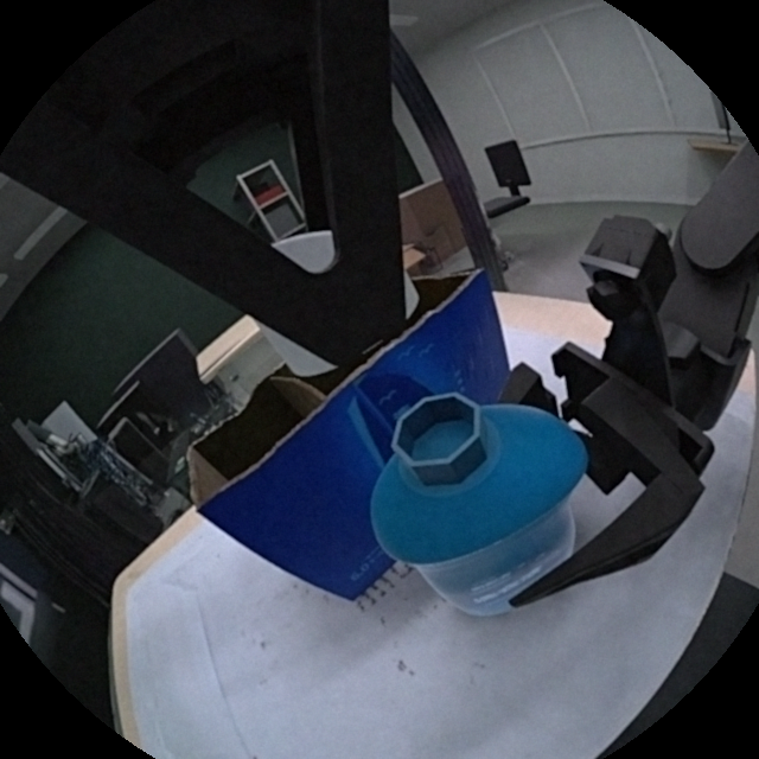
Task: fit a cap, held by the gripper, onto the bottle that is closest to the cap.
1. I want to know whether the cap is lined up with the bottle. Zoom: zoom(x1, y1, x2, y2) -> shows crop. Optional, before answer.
zoom(180, 180, 530, 530)
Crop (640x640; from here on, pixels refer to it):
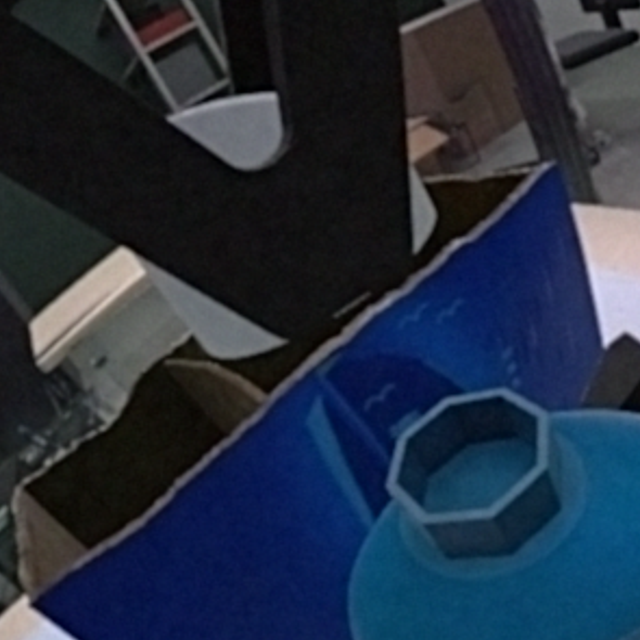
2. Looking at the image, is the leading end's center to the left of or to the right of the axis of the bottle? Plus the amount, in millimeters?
Left, 6 mm
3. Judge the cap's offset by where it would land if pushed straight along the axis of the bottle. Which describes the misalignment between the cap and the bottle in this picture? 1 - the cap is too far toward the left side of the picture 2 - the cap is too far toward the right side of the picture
1
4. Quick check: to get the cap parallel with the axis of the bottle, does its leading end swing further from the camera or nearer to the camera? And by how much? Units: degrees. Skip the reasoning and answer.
Further, 3 deg
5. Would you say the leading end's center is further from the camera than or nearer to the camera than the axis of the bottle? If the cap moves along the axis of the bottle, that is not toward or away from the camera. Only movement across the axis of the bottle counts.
Further
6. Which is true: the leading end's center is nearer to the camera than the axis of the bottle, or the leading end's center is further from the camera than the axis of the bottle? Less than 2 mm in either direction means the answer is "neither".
Further
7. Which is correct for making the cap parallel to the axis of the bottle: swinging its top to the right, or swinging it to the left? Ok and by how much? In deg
Right, 1 deg
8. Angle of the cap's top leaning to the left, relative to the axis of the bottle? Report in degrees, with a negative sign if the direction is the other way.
1
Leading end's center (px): [313, 270]
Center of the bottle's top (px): [466, 451]
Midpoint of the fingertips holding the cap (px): [310, 262]
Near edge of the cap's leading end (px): [333, 319]
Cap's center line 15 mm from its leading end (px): [248, 163]
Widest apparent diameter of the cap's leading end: 267 px
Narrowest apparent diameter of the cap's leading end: 85 px
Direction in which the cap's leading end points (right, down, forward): [0.46, 0.74, 0.48]
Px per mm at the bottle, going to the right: 6.7
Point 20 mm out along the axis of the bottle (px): [415, 351]
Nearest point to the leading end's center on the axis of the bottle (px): [364, 253]
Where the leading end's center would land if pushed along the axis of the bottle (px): [424, 458]
